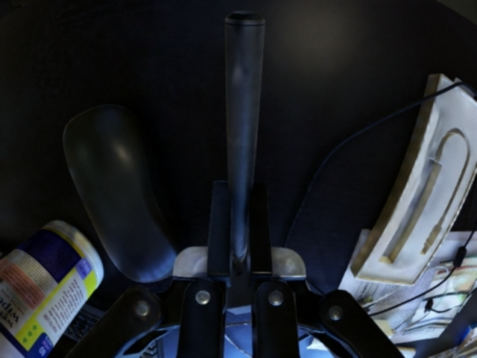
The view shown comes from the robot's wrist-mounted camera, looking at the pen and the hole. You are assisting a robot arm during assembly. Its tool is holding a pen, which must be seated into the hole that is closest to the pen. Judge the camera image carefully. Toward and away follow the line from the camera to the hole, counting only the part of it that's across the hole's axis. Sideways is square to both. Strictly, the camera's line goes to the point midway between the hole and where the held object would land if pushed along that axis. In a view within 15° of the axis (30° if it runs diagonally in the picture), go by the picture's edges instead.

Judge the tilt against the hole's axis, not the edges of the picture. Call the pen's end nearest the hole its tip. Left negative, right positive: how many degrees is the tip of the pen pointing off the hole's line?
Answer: -10.8°
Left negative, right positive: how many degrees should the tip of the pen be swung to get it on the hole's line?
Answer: 10.8°
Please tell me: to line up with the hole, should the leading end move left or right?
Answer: left
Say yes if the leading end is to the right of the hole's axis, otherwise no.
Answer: yes
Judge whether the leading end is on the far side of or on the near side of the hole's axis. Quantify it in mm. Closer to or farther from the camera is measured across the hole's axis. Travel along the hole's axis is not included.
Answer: far side, 1.1 mm
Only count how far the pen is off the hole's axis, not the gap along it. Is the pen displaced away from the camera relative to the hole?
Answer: Yes
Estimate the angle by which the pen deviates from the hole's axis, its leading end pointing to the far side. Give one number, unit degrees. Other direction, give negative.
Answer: -0.3
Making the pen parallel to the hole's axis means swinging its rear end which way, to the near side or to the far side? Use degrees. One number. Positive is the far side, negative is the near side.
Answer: -0.3
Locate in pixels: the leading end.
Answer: (238,262)
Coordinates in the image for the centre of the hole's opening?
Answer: (235,267)
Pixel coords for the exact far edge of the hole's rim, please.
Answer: (231,260)
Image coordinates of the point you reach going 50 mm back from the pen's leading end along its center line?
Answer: (239,222)
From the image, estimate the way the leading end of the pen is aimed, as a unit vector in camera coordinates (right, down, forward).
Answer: [-0.01, 0.68, 0.74]
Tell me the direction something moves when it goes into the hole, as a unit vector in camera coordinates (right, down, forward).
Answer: [0.15, 0.60, 0.79]
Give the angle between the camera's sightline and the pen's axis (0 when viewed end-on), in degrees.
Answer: 22.2 degrees
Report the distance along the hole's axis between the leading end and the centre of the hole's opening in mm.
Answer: 2.8 mm
